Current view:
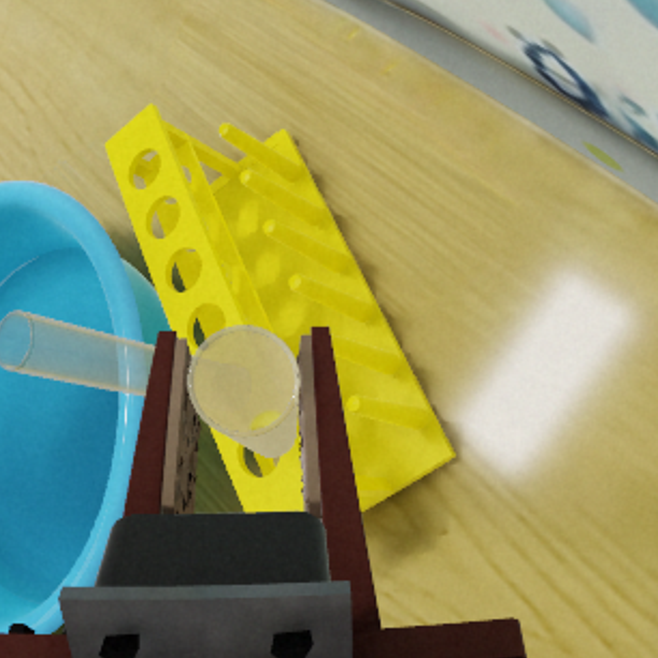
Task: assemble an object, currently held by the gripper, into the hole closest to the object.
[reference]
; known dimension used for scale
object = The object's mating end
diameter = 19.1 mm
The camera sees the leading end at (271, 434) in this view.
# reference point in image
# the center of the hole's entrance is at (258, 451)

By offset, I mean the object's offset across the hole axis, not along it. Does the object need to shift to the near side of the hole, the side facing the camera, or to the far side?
far
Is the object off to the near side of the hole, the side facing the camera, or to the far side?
near
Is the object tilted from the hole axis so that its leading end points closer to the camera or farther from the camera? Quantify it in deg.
Farther, 31 degrees
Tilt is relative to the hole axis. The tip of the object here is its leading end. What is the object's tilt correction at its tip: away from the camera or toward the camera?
The tip needs 31° toward the camera.
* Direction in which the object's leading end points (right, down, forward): [-0.10, 0.18, 0.98]
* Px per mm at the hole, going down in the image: 2.4
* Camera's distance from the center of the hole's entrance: 36.3 cm
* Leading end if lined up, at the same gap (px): (245, 450)
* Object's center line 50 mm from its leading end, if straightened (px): (195, 422)
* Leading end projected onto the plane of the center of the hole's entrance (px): (284, 435)
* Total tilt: 31 degrees
